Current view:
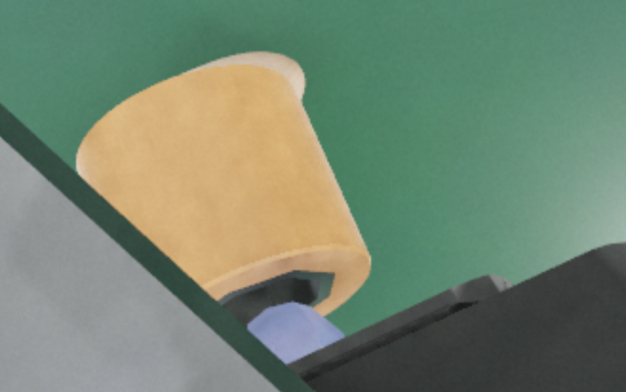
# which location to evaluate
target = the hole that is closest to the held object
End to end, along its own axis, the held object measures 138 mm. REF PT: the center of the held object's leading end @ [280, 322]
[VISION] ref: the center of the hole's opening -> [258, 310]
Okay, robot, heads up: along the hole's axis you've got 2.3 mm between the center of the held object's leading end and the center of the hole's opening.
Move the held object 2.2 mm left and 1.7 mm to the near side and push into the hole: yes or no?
No. Swing the held object's tail end 3 degrees right and 14 degrees to the far side, pivoting on its leading end. Then make that move, and guide it straight in.
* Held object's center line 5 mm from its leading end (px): [290, 352]
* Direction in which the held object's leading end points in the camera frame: [-0.31, -0.72, 0.61]
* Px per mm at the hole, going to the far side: 2.2
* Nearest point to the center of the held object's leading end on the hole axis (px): [264, 325]
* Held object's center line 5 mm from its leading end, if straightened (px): [293, 354]
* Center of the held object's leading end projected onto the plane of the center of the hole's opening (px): [274, 308]
